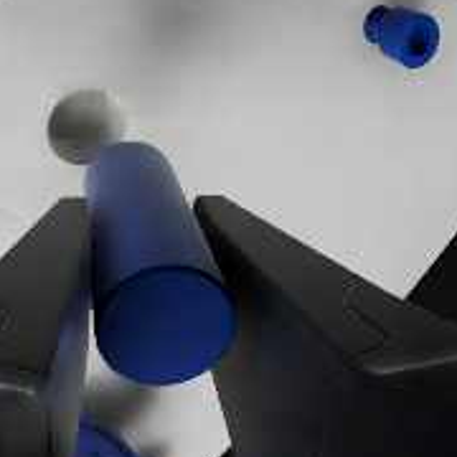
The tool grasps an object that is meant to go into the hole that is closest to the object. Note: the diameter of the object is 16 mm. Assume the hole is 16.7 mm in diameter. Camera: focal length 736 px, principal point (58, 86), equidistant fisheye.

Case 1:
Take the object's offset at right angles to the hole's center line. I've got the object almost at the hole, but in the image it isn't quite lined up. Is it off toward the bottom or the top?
bottom

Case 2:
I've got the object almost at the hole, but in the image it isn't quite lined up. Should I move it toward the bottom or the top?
top

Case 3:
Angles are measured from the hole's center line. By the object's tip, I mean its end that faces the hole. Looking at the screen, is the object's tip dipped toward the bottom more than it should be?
Yes

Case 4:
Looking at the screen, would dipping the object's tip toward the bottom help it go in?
No

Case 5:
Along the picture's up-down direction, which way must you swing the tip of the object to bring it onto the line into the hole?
Upward

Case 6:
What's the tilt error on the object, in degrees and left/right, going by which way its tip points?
15° right

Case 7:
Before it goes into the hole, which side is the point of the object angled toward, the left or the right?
It's angled toward the right.

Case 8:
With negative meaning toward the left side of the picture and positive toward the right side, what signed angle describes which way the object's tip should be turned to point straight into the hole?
-15°
